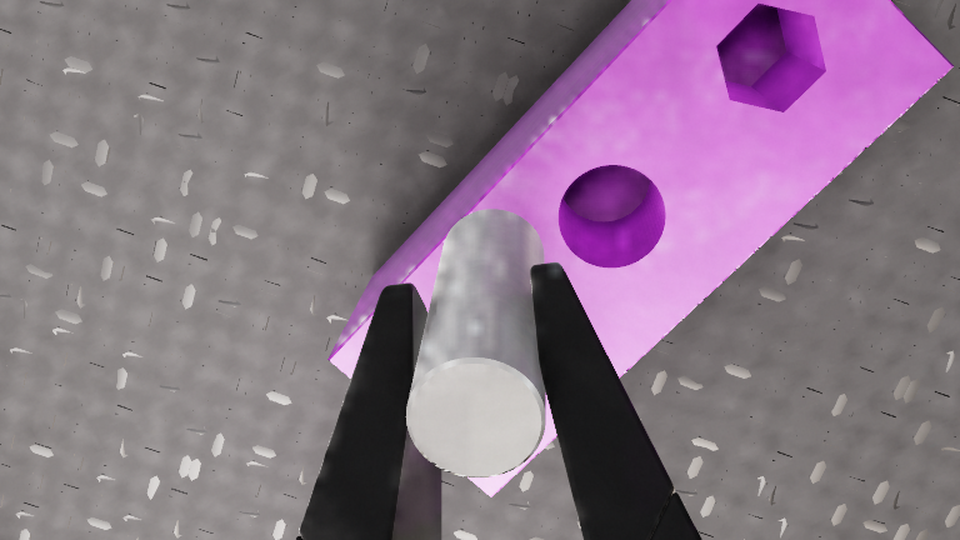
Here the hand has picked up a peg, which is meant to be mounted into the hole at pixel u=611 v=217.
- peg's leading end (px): (493, 255)
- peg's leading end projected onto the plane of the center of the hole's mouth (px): (497, 236)
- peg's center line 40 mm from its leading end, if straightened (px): (474, 353)
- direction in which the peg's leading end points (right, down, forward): [0.05, -0.40, 0.92]
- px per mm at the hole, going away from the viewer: 5.9
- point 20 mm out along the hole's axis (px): (618, 252)
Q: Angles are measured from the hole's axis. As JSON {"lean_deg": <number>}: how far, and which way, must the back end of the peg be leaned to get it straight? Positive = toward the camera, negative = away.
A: {"lean_deg": 6}
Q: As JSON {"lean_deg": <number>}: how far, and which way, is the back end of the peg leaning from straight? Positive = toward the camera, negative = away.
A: {"lean_deg": -6}
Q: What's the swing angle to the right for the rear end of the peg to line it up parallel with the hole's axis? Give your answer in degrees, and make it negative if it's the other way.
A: -1
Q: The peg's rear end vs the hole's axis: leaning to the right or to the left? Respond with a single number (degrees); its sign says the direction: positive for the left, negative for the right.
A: -1
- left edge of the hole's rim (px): (558, 217)
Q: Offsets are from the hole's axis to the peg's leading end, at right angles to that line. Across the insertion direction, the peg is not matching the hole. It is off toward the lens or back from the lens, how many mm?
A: Back from the lens, 3.5 mm.
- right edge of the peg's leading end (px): (544, 255)
